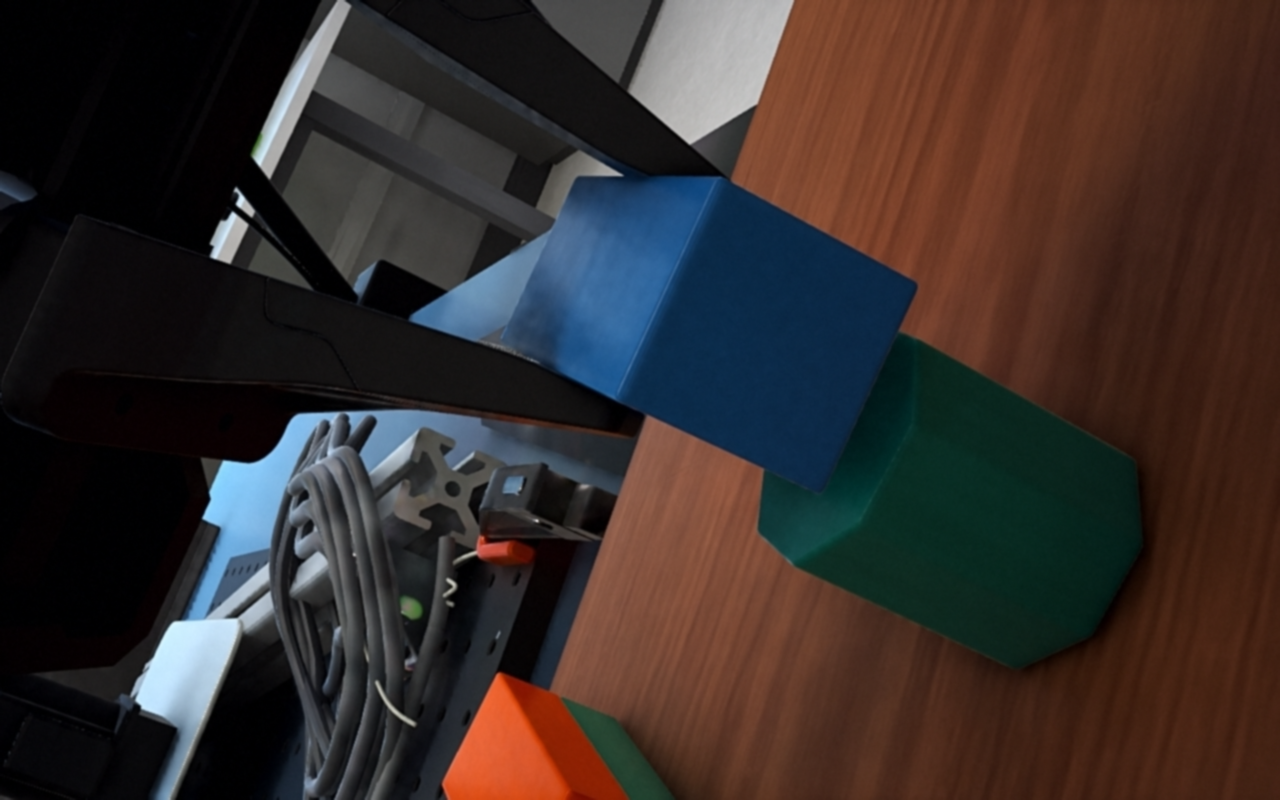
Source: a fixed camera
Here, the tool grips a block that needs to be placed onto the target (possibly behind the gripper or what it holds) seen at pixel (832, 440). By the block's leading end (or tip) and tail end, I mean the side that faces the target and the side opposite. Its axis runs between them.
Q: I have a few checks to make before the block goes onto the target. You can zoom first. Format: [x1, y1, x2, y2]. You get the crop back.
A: [480, 130, 1070, 720]
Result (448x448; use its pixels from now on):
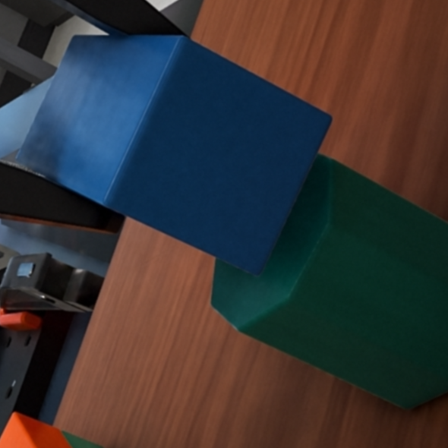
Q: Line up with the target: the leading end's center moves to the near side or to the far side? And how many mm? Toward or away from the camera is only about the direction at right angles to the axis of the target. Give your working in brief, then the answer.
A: Leading end at [223, 175], target at [267, 235]
Gap along the axis ≈ 11.5 mm
Pushed straight on, it lands at [273, 201]
Its miss has a component of 10.1 px to the far side
Scale that way ≈ 2.52 px/mm
Offset = 10.1 / 2.52 = 4.0 mm
So: near side, 4.0 mm
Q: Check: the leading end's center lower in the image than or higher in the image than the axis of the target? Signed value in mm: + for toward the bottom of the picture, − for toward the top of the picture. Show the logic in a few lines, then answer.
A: Leading end at [223, 175], target at [267, 235]
Gap along the axis ≈ 11.5 mm
Pushed straight on, it lands at [273, 201]
Its miss has a component of 33.0 px toward the top of the picture
Scale that way ≈ 5.43 px/mm
Offset = 33.0 / 5.43 = 6.1 mm
So: -6.1
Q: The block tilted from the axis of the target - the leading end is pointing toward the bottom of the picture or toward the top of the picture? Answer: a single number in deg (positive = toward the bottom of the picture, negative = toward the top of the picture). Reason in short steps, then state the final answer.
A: Leading end at [223, 175]
20 mm back along its center line: [130, 129]
If it were straight, that would be at [131, 126]
The difference has a component of 2.4 px toward the bottom of the picture
At about 5.69 px/mm, that's 2.4 / 5.69 = 0.4 mm
Its tail end leans asin(0.4 / 20) = 1° that way, so its leading end points toward the top of the picture
So: -1
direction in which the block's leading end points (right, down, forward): [0.85, 0.40, 0.35]
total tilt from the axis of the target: 1°
